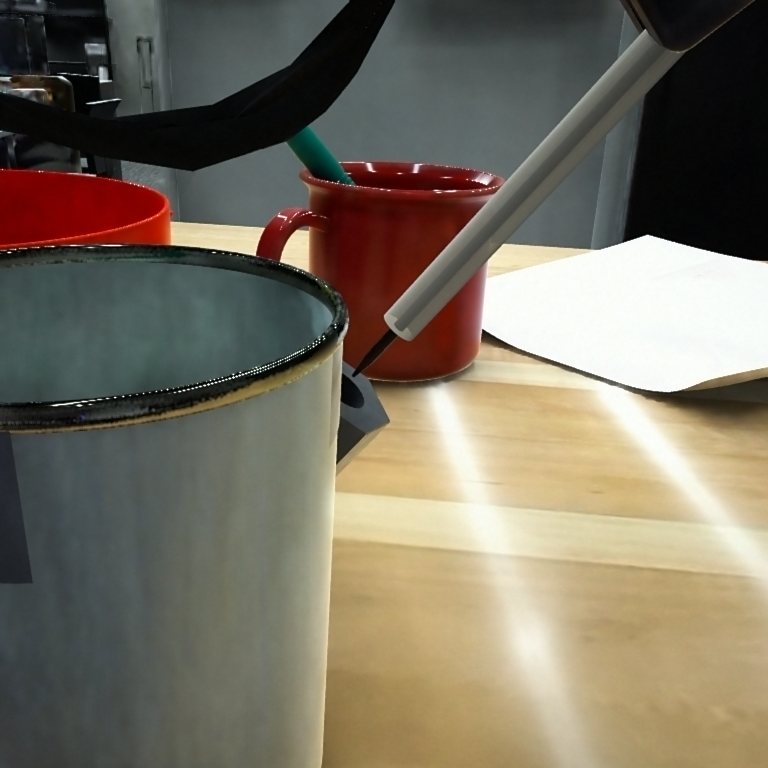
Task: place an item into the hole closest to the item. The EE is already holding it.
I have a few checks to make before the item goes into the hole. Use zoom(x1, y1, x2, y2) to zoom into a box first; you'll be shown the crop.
zoom(260, 280, 440, 460)
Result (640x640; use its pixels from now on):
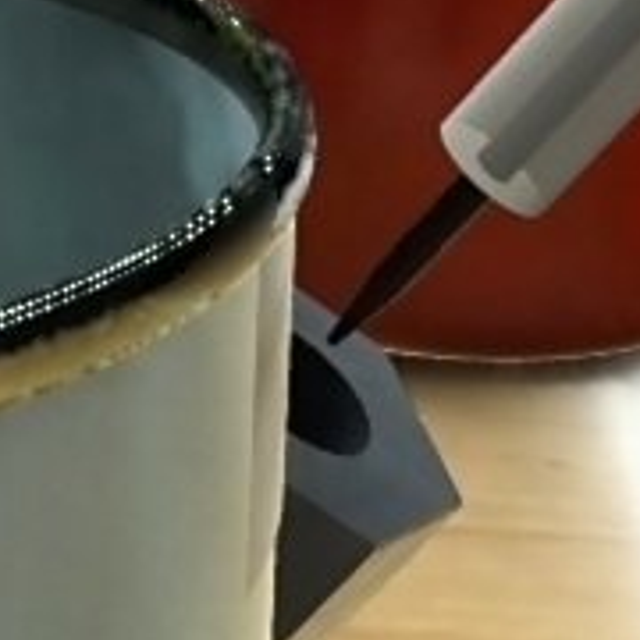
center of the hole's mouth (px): (296, 384)
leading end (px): (330, 342)
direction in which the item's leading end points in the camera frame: [-0.64, 0.66, 0.39]
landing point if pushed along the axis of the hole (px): (277, 399)
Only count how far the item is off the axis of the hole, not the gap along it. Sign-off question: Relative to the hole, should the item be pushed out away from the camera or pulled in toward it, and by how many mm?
Out away from the camera, 4 mm
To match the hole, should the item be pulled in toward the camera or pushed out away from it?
Pushed out
